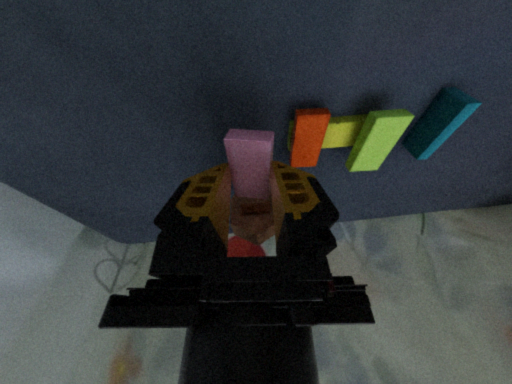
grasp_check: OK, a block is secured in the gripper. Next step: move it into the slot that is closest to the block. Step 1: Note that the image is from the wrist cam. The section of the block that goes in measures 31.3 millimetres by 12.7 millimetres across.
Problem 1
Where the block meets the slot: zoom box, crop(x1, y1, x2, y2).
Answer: crop(210, 110, 340, 240)
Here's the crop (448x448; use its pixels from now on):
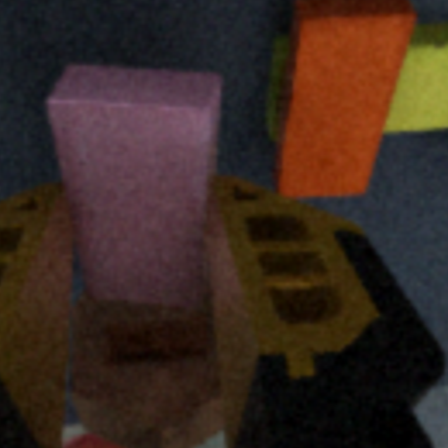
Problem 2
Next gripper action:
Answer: Twist the block 11.9° anticlockwise, as seen from its tail end. Then slide it straight in.
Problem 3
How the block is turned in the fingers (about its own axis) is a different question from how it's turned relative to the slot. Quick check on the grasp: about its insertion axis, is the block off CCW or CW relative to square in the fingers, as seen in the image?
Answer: CW
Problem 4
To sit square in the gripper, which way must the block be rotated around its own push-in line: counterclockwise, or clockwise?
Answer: It must be rotated counterclockwise, by 9.4 degrees.
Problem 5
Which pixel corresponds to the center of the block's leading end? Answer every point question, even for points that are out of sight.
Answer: x=148, y=287
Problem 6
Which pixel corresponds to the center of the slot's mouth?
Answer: x=155, y=340
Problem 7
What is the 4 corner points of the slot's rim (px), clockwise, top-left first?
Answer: x=102, y=325, x=206, y=317, x=211, y=357, x=102, y=365
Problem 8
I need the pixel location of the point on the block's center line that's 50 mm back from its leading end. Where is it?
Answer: x=139, y=138
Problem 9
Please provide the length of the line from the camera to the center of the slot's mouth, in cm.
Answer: 18.4 cm
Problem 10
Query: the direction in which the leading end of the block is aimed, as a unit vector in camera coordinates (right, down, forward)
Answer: [0.03, 0.61, 0.79]
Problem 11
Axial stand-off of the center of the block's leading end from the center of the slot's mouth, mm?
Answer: 27.0 mm
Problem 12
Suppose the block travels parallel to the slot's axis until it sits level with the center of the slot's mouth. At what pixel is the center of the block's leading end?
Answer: x=154, y=339
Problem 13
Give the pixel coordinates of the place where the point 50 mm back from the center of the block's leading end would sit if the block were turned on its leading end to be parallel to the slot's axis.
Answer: x=132, y=141
